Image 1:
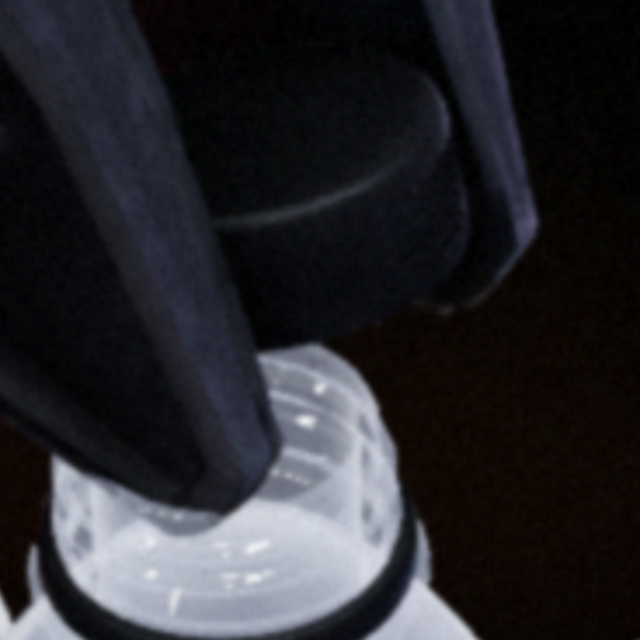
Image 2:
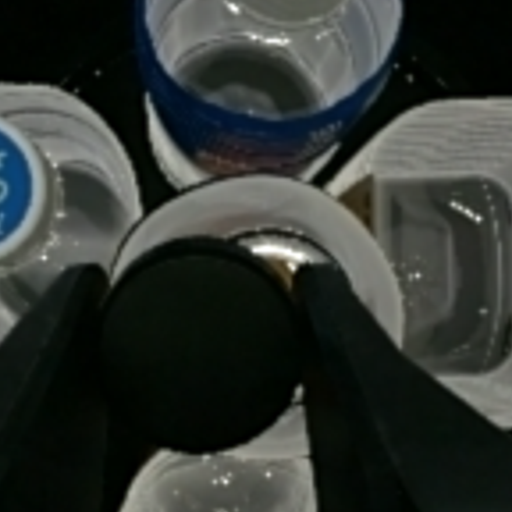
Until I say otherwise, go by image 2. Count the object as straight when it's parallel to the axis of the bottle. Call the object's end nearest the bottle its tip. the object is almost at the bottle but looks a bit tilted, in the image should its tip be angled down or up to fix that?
its tip should be angled down.

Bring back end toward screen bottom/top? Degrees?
Toward screen top, 11°

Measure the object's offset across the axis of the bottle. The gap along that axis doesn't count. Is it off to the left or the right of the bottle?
left

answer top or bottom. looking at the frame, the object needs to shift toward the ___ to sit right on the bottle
top
